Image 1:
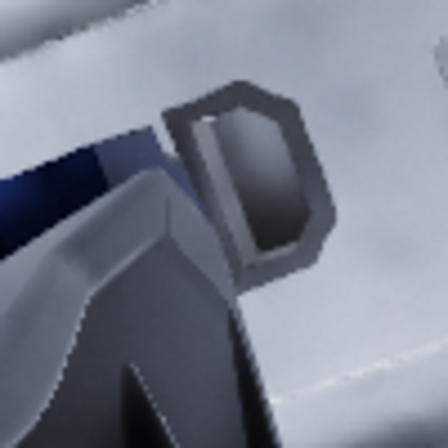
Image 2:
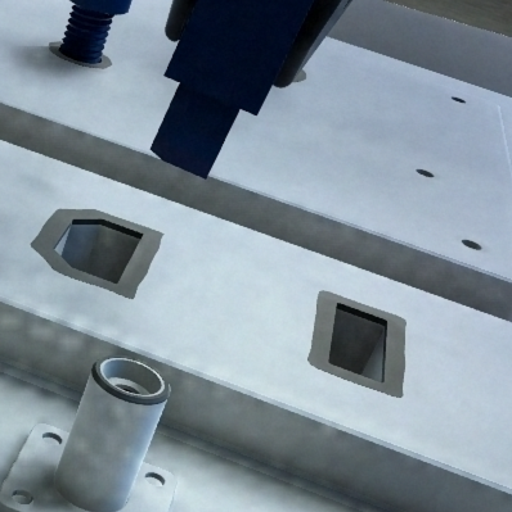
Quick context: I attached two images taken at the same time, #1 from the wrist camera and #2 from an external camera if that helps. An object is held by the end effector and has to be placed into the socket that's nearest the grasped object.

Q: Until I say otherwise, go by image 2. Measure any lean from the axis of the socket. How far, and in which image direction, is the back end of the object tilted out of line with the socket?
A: 5° to the right

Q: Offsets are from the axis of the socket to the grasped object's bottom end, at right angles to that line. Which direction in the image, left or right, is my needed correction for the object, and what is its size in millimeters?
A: Left, 7 mm
